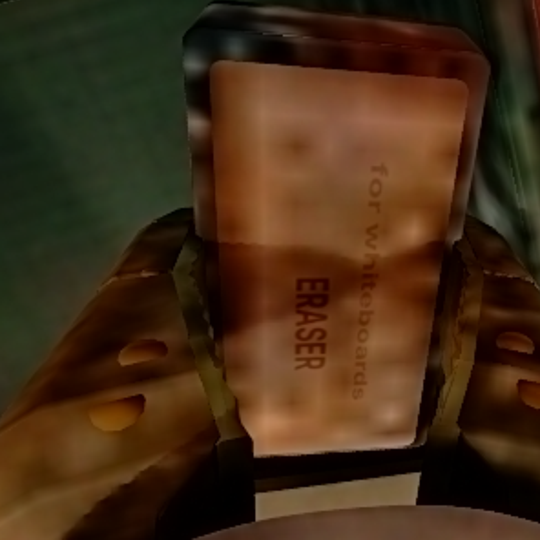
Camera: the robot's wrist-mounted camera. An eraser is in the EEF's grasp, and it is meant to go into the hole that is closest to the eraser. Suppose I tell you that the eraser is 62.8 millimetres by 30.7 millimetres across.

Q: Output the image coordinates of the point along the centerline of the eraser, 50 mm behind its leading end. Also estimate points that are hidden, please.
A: (330, 288)

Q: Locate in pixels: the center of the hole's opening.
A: (328, 412)

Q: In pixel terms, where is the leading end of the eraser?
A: (323, 415)

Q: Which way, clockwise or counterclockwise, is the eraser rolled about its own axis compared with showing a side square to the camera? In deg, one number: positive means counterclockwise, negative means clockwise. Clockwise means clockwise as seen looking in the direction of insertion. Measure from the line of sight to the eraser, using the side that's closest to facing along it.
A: 2.7

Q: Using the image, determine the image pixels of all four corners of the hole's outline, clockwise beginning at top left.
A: (223, 377), (417, 361), (437, 448), (215, 475)

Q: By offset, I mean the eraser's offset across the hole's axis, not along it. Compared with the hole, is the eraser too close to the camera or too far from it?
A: Too close

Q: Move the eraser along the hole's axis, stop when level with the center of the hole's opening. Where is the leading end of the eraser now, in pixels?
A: (322, 427)

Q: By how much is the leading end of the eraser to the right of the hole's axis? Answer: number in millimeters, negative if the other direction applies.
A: -1.4

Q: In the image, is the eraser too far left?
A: Yes

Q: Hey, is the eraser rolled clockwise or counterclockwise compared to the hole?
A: clockwise

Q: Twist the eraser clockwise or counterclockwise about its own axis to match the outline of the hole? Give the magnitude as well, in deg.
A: counterclockwise, 3.3°

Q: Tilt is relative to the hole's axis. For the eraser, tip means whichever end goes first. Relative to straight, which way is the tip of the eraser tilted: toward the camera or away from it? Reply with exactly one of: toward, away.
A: toward

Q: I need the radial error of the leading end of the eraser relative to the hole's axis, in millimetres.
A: 5.9 mm
